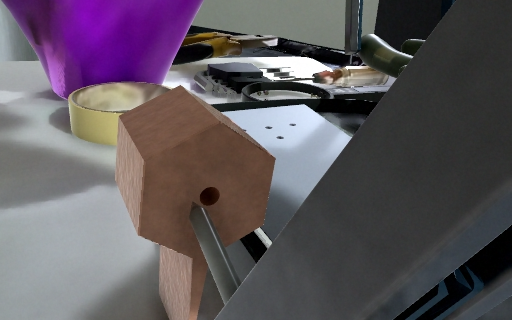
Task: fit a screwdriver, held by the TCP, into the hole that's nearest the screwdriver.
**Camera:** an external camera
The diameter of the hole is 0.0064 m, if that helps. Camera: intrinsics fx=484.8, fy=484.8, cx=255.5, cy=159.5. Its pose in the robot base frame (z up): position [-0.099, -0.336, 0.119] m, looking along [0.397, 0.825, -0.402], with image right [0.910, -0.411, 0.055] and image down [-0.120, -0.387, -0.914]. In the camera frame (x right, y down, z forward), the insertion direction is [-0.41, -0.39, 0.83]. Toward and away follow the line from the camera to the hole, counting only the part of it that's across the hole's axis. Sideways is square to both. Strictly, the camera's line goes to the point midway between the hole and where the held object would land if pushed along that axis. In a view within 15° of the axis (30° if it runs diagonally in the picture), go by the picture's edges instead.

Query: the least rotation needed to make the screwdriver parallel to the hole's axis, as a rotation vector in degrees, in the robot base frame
[-9, 0, 3]
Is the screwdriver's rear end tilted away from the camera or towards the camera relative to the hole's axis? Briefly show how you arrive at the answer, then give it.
Leading end at [192, 201]
30 mm back along its center line: [224, 274]
If it were straight, that would be at [230, 258]
The difference has a component of 10.2 px away from the camera
At about 3.15 px/mm, that's 10.2 / 3.15 = 3.2 mm
Its rear end leans asin(3.2 / 30) = 6° that way, so its leading end points towards the camera
So: away
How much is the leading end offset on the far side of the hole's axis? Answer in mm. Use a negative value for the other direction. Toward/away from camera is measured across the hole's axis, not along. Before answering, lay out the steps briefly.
Leading end at [192, 201], hole at [209, 196]
Gap along the axis ≈ 4.3 mm
Pushed straight in, it lands at [187, 194]
Its miss has a component of 14.1 px towards the camera
Scale that way ≈ 2.79 px/mm
Offset = 14.1 / 2.79 = 5.1 mm
So: -5.1
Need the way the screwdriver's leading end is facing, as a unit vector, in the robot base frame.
[0.04, 0.99, 0.15]
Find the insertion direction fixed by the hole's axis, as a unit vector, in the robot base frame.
[0.00, 1.00, 0.00]
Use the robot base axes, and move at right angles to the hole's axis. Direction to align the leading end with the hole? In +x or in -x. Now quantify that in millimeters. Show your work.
Move right ≈ 5.0 mm, along [0.86, 0.00, 0.51]
Move away from the camera ≈ 5.1 mm, along [0.51, 0.00, -0.86]
x: 5.0 × 0.86 + 5.1 × 0.51 = 6.9 mm
So: 6.9 mm +x
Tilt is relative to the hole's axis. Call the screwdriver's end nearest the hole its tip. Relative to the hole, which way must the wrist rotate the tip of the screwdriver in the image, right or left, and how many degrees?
Left, 7 degrees
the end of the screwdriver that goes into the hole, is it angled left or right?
right
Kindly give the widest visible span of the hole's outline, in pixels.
21
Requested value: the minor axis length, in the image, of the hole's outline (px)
17
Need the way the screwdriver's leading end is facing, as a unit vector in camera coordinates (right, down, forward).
[-0.36, -0.53, 0.77]
